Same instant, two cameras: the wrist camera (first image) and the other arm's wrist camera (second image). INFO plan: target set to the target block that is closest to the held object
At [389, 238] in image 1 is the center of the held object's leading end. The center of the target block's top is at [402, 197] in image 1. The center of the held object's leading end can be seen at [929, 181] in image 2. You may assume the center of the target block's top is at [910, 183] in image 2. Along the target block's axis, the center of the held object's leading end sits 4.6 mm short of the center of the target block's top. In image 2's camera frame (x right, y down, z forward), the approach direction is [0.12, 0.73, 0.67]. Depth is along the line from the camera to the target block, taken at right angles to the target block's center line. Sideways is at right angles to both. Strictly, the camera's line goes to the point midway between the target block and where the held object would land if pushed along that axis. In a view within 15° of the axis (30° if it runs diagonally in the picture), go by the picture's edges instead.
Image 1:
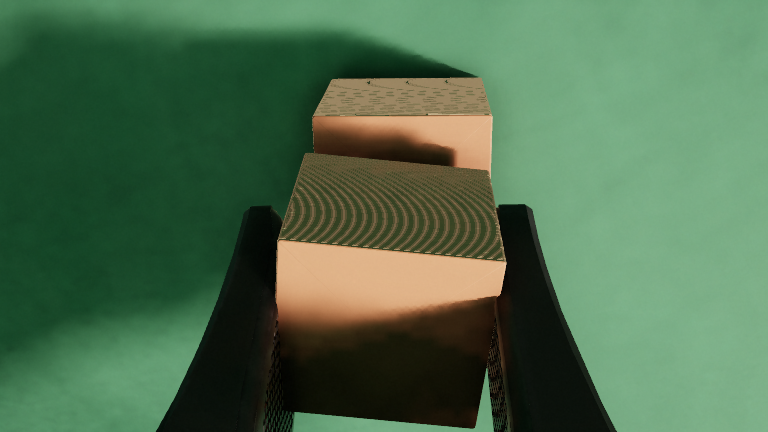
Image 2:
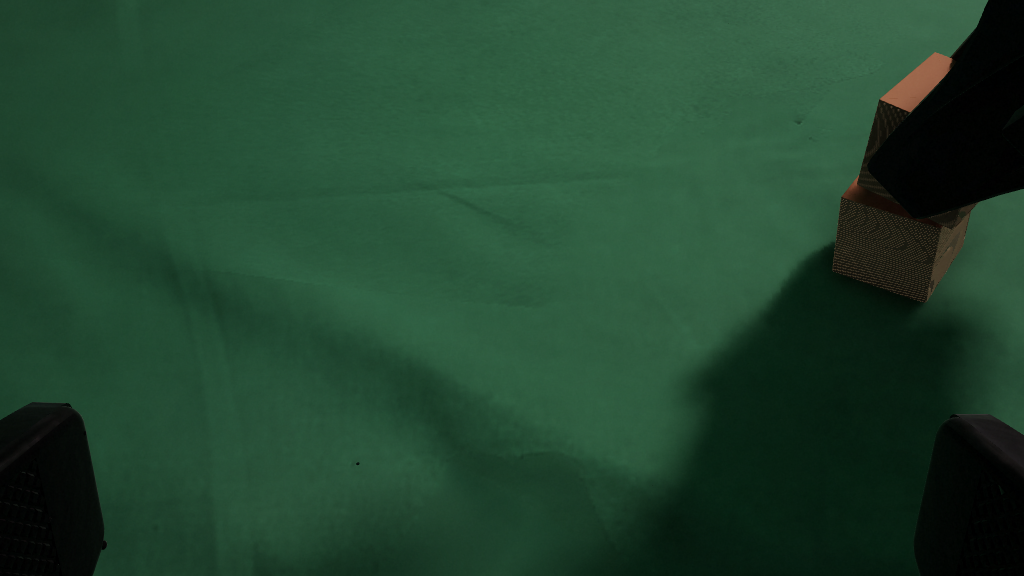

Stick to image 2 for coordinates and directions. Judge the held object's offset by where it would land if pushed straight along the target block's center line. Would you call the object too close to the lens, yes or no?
Yes
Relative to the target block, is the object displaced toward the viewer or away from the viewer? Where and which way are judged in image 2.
Toward the viewer
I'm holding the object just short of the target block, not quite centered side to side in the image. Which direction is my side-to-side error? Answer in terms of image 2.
Rightward.
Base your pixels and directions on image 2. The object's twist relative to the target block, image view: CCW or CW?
CW
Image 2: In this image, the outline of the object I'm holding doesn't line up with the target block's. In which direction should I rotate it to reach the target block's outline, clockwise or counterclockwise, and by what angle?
Counterclockwise, 7°.
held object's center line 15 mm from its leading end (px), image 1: [385, 285]
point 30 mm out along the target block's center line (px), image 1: [395, 272]
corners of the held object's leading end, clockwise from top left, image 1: [304, 151], [489, 169], [465, 316], [297, 300]
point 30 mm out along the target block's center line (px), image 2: [926, 96]
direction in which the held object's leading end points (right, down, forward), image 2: [0.04, 0.70, 0.71]
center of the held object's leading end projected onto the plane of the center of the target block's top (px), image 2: [927, 193]
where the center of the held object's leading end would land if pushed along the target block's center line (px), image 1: [390, 227]
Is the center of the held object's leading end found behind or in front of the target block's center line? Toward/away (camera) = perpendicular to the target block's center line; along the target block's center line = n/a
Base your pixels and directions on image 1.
behind
